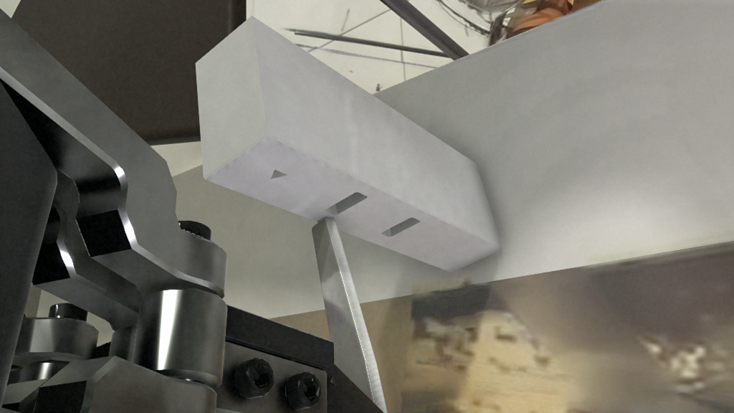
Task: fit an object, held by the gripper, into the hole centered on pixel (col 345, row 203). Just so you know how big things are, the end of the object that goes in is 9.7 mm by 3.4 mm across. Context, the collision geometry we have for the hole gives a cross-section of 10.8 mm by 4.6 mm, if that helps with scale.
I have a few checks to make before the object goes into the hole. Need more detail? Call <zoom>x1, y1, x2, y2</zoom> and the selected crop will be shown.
<zoom>230, 130, 460, 360</zoom>
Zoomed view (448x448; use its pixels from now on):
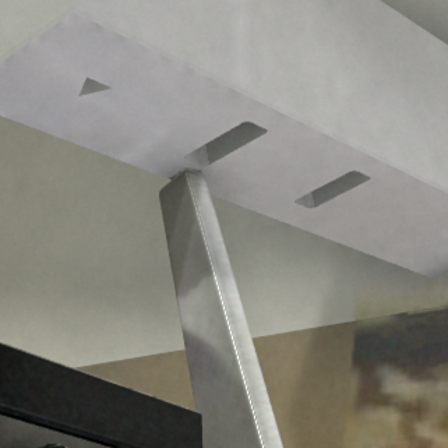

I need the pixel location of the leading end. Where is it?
[180, 180]

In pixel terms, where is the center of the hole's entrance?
[225, 144]

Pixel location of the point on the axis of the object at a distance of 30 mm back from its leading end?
[227, 393]

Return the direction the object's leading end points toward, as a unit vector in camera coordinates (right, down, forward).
[-0.22, -0.83, 0.51]

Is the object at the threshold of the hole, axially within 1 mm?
Yes

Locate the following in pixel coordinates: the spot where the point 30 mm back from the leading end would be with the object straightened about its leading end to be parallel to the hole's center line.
[218, 399]

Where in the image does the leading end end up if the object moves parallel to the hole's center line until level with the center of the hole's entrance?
[180, 180]

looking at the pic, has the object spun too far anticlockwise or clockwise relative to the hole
anticlockwise

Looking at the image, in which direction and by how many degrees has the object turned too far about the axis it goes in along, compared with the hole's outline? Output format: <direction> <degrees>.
counterclockwise 11

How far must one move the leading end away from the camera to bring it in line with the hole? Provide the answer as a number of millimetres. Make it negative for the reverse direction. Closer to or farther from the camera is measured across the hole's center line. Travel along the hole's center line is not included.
-7.5

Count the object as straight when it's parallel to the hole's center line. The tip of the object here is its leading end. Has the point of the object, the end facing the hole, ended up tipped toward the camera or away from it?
Away from it

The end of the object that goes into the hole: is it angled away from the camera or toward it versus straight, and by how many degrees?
Away from the camera, 3°

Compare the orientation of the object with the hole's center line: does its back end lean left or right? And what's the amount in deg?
Right, 2 degrees
